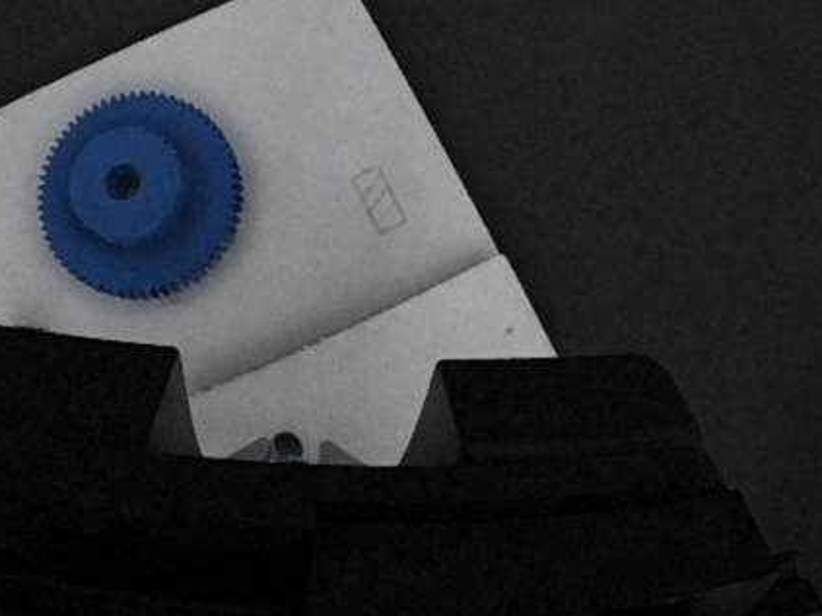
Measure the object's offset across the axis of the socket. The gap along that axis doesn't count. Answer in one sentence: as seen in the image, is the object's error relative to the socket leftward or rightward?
Its error is rightward.
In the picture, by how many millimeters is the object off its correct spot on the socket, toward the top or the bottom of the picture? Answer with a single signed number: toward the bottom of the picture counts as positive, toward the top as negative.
+4.9 mm
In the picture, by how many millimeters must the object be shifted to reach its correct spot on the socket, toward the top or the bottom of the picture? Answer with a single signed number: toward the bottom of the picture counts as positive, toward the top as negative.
-4.9 mm
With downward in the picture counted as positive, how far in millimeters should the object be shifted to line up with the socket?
-4.9 mm
